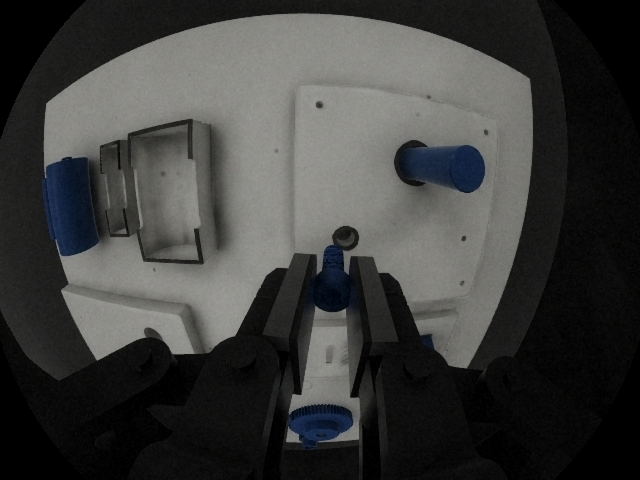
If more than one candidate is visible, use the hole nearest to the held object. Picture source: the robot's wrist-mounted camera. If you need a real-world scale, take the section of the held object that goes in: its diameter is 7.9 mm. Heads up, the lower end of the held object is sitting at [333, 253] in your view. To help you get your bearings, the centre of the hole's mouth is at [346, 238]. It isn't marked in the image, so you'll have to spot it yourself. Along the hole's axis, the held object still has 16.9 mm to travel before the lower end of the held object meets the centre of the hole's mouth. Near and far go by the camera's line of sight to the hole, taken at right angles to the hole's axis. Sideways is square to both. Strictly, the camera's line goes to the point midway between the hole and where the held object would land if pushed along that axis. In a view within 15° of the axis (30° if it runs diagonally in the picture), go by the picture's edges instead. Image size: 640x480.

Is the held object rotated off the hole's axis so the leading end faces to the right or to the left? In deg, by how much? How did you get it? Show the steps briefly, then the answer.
Leading end at [333, 253]
20 mm back along its center line: [332, 283]
If it were straight, that would be at [339, 277]
The difference has a component of 8.9 px to the left
At about 3.05 px/mm, that's 8.9 / 3.05 = 2.9 mm
Its back end leans asin(2.9 / 20) = 8° that way, so its leading end points to the right
=> Right, 8 degrees
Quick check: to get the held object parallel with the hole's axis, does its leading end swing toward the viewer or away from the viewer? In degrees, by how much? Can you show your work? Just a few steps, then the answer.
If it were straight, the held object would be seen about 24° from end-on
It's seen about 29° from end-on
Its back end leans 29 - 24 = 5° away from the viewer, so its leading end points toward the viewer
=> Away, 5 degrees
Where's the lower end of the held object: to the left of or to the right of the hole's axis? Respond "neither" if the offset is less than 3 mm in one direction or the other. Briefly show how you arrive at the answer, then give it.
Leading end at [333, 253], hole at [346, 238]
Gap along the axis ≈ 16.9 mm
Pushed straight in, it lands at [330, 239]
Its miss has a component of 15.3 px to the left
Scale that way ≈ 2.11 px/mm
Offset = 15.3 / 2.11 = 7.3 mm
=> Left
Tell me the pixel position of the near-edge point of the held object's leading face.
[330, 244]
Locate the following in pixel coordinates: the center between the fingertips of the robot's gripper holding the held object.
[332, 292]
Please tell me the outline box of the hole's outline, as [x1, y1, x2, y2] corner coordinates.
[336, 229, 354, 247]
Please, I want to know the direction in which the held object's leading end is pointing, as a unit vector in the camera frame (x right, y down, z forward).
[0.07, -0.44, 0.90]
